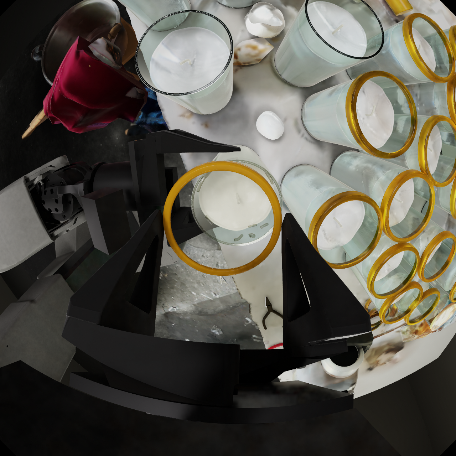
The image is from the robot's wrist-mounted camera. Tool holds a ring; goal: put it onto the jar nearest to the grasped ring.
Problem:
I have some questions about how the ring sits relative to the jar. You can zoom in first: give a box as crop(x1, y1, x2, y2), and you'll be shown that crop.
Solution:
crop(160, 120, 360, 320)
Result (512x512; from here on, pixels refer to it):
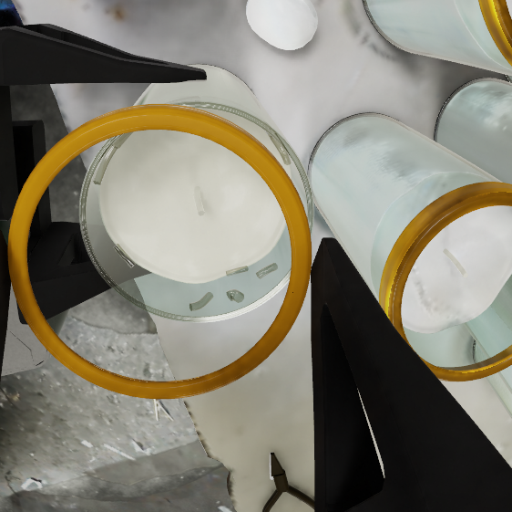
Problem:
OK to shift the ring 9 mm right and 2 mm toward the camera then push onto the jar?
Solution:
No. Tilt the ring's tail end 7 degrees away from the camera, pivoting on its leading end. Then make that move, and push it straight on.
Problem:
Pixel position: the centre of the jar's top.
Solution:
x=196, y=220
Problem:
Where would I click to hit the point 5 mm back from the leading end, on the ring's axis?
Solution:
x=158, y=261
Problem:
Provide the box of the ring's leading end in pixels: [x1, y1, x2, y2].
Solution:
[14, 103, 307, 386]
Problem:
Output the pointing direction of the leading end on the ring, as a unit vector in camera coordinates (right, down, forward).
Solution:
[0.02, -0.33, 0.94]
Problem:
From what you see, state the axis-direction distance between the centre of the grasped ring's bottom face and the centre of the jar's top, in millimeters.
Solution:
24 mm
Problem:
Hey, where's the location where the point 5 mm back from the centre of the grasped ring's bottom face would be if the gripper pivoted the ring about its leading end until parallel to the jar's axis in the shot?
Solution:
x=157, y=264
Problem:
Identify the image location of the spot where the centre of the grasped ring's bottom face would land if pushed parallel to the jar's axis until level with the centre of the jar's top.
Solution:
x=165, y=222
